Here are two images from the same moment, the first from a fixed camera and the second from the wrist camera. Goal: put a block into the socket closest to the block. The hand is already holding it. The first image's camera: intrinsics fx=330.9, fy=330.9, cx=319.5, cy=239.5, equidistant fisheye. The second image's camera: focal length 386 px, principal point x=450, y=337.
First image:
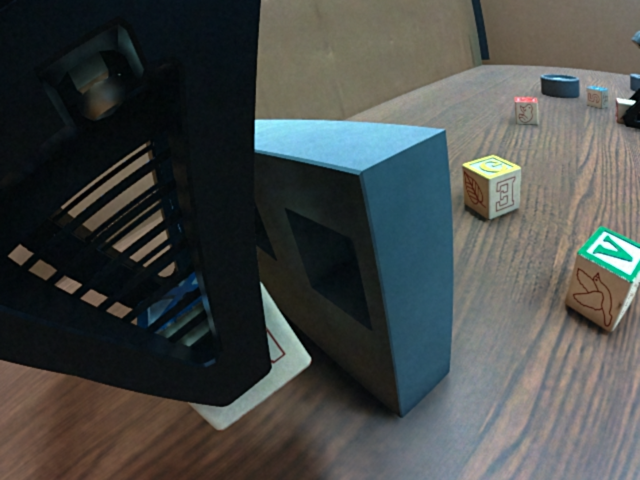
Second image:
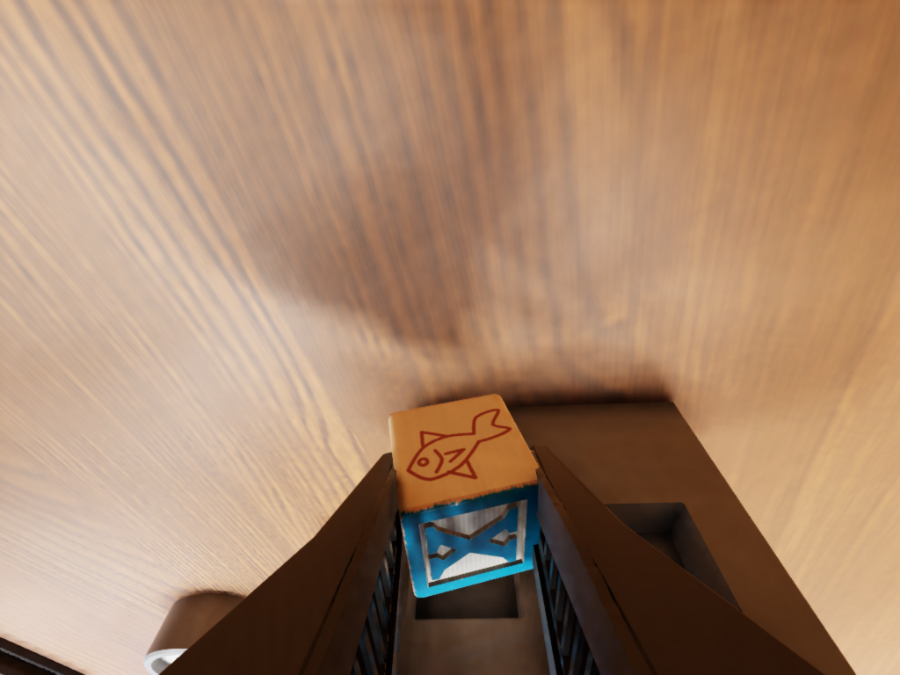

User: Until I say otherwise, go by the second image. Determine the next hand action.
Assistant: Swing the block's tail end 5° to the near side, pivoting on its leading end. Twist it 13° clockwise, as seen from its tail end. Shift the block 0.6 mm left and 2.3 mm to the far side. Then slide it straight in.
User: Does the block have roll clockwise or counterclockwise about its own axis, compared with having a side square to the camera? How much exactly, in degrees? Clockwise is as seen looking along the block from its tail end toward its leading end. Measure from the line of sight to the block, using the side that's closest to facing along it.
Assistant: Counterclockwise, 11°
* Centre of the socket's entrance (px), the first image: x=327, y=268
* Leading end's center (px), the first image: x=263, y=299
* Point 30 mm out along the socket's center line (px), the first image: x=236, y=326
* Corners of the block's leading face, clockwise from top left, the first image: x=220, y=244, x=251, y=264, x=315, y=362, x=271, y=322
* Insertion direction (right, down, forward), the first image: [0.79, -0.48, 0.40]
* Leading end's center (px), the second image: x=463, y=526
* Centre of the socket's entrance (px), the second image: x=463, y=556
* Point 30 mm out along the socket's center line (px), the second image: x=459, y=496
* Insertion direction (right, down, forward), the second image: [0.06, 0.83, 0.56]
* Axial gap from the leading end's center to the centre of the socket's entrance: 20.3 mm
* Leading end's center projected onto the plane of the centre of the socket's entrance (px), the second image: x=466, y=564
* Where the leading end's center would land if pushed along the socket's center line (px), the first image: x=324, y=261
